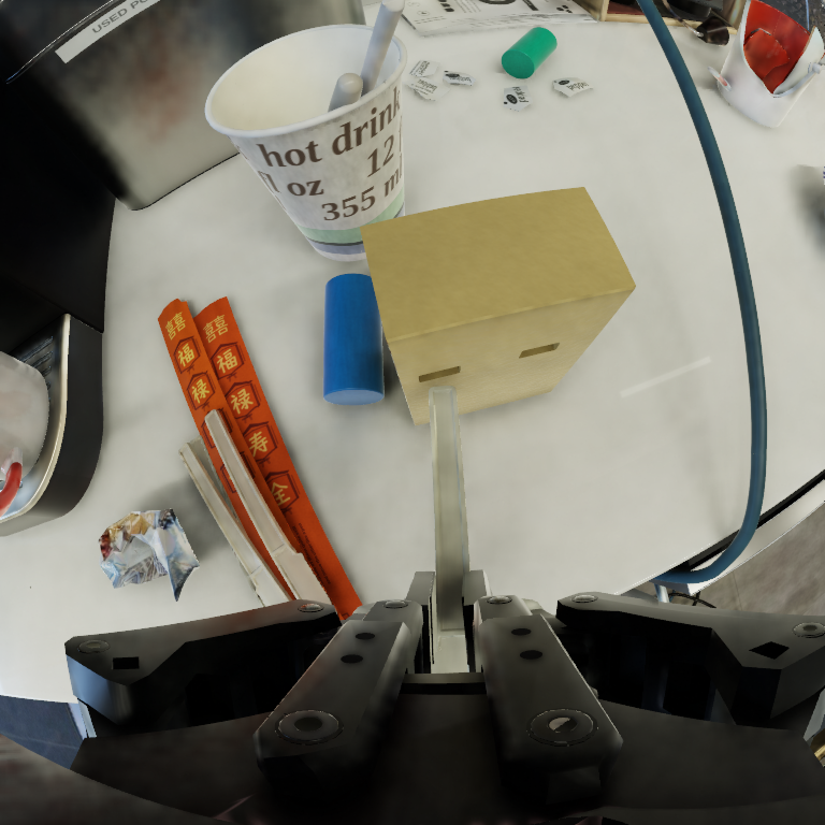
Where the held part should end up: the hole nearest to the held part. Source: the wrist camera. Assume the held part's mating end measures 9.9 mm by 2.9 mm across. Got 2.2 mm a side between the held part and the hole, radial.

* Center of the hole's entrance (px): (439, 374)
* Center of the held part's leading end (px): (442, 387)
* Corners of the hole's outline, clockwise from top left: (418, 376), (460, 365), (460, 372), (419, 382)
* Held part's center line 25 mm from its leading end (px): (446, 459)
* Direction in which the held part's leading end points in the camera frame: [-0.05, -0.97, 0.23]
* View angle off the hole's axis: 72 deg
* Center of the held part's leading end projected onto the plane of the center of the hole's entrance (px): (439, 378)
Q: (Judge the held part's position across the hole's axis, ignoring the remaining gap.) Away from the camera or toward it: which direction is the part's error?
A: Away from the camera.
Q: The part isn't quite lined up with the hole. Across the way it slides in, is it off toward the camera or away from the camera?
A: away
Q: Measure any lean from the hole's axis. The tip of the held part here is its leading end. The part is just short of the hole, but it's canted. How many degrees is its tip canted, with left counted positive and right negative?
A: -11°
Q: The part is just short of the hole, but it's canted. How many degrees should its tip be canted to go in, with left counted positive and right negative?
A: +11°
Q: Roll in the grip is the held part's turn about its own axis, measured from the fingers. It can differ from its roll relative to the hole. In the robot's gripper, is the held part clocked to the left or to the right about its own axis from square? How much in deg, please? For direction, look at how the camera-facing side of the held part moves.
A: 1 deg right
